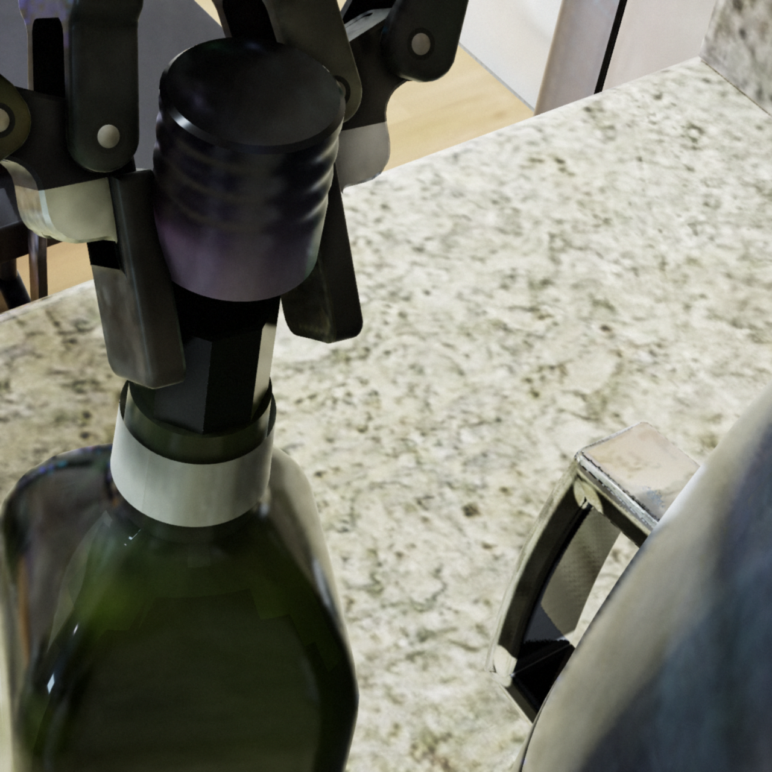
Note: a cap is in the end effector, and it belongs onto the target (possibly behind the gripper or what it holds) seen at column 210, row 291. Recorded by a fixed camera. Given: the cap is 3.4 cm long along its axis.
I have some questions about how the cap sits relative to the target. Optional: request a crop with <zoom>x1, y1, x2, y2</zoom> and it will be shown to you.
<zoom>0, 30, 450, 480</zoom>
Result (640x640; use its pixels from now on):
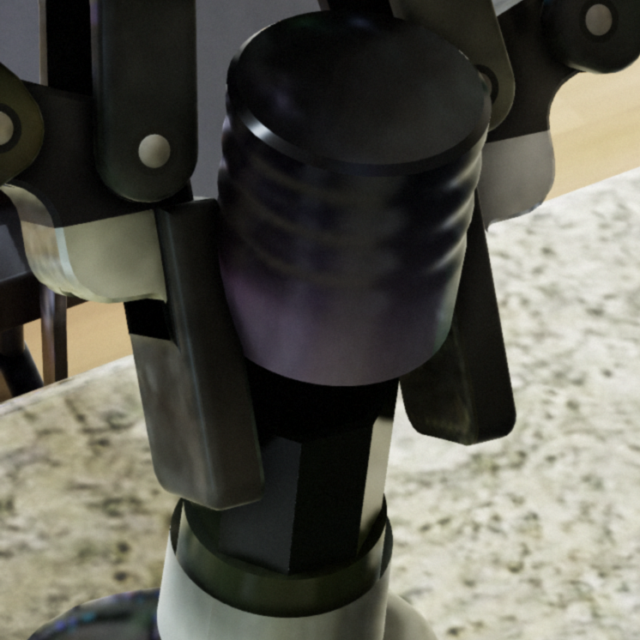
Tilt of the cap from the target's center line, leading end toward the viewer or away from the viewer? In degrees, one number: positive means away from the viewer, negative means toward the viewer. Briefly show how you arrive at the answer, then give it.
Leading end at x=329, y=300
30 mm back along its center line: x=355, y=110
If it were straight, that would be at x=350, y=109
The difference has a component of 0.4 px toward the viewer
At about 5.26 px/mm, that's 0.4 / 5.26 = 0.1 mm
Its upper end leans asin(0.1 / 30) = 0° that way
Final answer: 0
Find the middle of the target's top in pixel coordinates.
x=299, y=372
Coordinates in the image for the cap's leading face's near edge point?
x=321, y=385
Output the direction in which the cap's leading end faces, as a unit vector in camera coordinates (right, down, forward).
[-0.16, 0.68, 0.71]
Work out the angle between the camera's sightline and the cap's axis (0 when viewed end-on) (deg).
48
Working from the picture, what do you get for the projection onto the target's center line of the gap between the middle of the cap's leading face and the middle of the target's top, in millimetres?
13.4
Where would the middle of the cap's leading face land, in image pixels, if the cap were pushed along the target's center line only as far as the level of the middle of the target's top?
x=321, y=377
